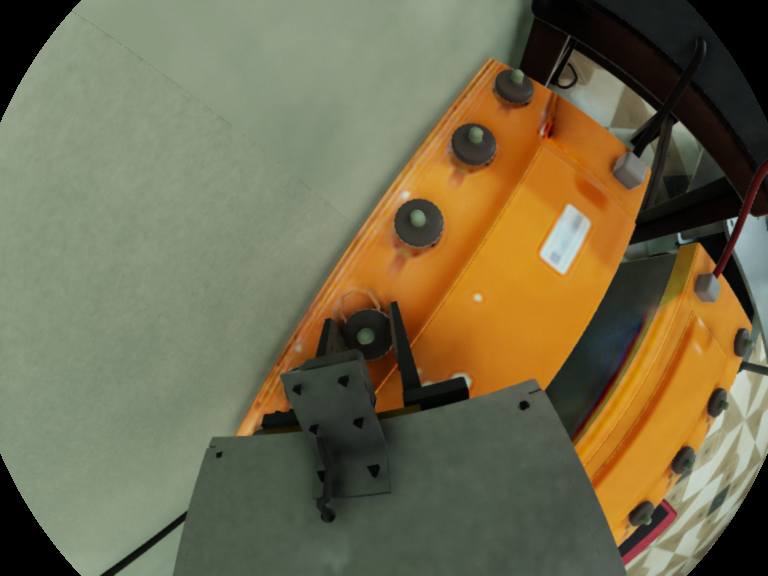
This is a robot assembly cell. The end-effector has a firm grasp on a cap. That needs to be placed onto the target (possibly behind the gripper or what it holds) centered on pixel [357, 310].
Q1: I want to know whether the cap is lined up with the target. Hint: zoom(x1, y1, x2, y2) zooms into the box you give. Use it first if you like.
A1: zoom(300, 280, 440, 420)
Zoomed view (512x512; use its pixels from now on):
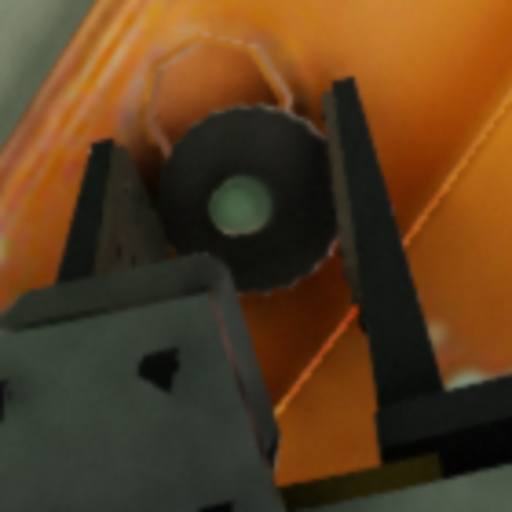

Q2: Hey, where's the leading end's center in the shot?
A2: [255, 197]

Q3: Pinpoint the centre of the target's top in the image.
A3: [210, 110]

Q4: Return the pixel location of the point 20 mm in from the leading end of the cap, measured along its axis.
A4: [238, 207]

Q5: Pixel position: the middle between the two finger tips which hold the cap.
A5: [241, 169]

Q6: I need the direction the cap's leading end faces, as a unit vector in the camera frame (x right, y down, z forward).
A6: [0.10, 0.07, 0.99]

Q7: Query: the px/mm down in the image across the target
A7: 5.1

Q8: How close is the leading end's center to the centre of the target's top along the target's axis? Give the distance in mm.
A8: Hard to tell at this size: about 0 to 21 mm. A closer look would settle it.

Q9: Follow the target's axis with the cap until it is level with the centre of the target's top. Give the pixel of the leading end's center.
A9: [260, 194]

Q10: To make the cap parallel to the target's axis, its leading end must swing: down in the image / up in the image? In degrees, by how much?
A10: up, 3°

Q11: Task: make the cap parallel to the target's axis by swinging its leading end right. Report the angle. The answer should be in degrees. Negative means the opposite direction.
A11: 4

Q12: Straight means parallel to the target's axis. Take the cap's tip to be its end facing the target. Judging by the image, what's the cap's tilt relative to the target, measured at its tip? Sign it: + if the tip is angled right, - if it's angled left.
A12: -4°

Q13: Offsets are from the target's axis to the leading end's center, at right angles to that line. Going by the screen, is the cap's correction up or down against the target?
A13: The correction is up on the screen.

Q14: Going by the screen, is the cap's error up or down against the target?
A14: The error is down on the screen.
